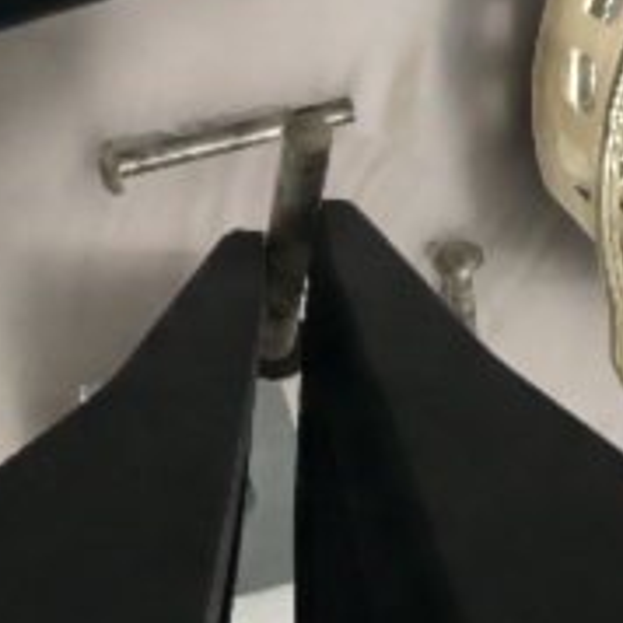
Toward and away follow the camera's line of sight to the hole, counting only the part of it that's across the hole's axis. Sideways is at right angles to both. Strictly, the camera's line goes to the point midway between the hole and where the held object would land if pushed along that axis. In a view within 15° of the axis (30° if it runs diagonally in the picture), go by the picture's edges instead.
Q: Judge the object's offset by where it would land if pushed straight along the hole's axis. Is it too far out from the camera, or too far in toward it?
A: Too far out from the camera, 3 mm.
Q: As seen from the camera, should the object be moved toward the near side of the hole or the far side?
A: near
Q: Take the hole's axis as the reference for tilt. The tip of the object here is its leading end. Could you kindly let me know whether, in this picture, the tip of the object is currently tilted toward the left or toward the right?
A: The tip is tilted toward the right.
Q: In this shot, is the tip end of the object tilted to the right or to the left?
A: It's tilted to the right.
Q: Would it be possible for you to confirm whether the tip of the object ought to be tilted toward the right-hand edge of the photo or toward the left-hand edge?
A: It ought to be tilted toward the left-hand edge.
